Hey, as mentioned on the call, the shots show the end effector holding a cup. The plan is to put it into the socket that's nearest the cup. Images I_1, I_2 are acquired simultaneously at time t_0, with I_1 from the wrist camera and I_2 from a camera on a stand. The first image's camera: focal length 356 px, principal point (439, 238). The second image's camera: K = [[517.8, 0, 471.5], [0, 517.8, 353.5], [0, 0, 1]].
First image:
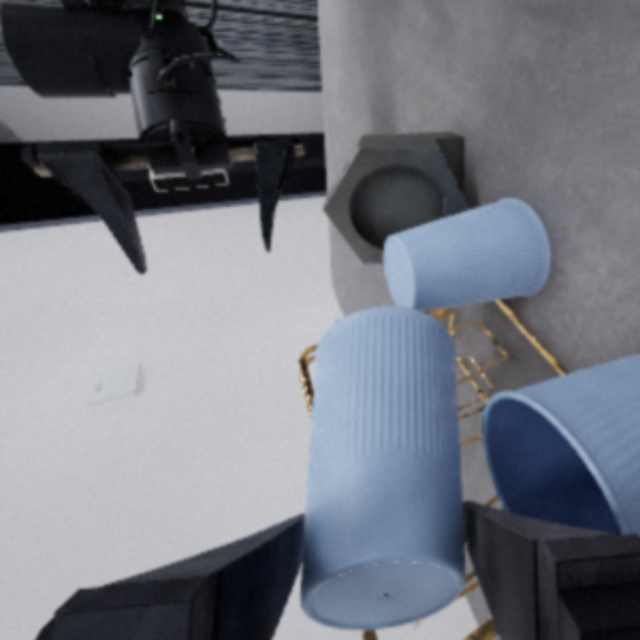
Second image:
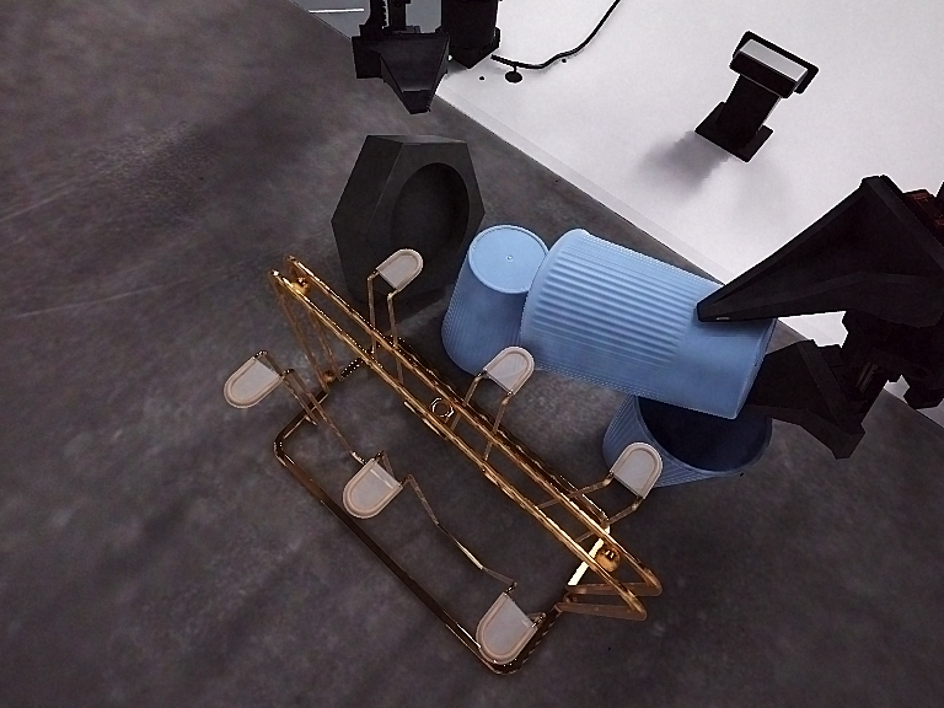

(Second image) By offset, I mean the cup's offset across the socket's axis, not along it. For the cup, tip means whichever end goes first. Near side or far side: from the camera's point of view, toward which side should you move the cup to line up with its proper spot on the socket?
Far side

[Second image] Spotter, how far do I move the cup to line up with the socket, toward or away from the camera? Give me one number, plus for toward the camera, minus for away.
-27.8 mm

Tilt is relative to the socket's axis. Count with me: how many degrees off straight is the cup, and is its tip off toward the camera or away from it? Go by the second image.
2 degrees, toward the camera.

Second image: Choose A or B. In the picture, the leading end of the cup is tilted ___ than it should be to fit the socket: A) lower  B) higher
A

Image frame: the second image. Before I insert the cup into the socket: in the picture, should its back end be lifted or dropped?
Dropped

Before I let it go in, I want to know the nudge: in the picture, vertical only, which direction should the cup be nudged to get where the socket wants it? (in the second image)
Up

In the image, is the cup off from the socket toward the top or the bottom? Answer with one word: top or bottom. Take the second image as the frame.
bottom

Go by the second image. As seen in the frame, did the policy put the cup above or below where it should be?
Below
